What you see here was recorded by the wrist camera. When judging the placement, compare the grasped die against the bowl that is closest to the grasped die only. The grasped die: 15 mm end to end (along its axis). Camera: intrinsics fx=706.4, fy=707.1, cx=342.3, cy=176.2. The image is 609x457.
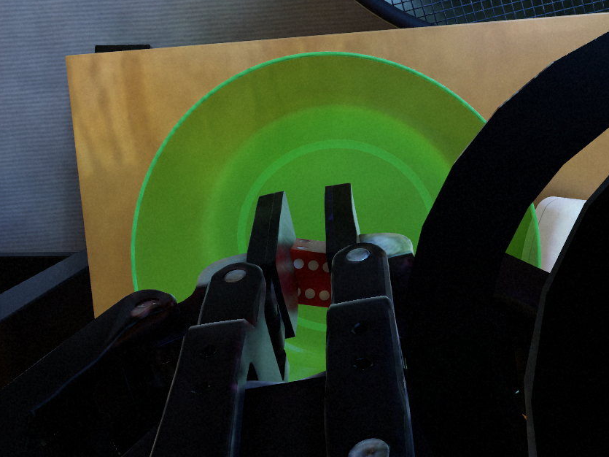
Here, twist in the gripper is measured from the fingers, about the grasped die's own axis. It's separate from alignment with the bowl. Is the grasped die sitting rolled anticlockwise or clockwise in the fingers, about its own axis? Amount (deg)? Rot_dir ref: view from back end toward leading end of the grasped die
17° clockwise
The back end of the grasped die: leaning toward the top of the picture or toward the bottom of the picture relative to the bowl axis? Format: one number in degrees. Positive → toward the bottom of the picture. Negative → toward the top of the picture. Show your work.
Leading end at (314, 264)
10 mm back along its center line: (312, 274)
If it were straight, that would be at (312, 273)
The difference has a component of 1.3 px toward the bottom of the picture
At about 3.68 px/mm, that's 1.3 / 3.68 = 0.4 mm
Its back end leans asin(0.4 / 10) = 2° that way, so its leading end points toward the top of the picture
So: 2
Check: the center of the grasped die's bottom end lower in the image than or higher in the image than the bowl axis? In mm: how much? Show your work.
Leading end at (314, 264), bowl at (334, 260)
Gap along the axis ≈ 6.7 mm
Pushed straight in, it lands at (316, 259)
Its miss has a component of 1.2 px toward the top of the picture
Scale that way ≈ 3.39 px/mm
Offset = 1.2 / 3.39 = 0.4 mm
So: 0.4 mm higher
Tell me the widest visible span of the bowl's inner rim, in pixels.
405
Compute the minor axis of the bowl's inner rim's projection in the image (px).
395
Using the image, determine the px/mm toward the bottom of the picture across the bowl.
3.4
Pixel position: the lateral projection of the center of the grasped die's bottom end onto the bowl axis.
(333, 266)
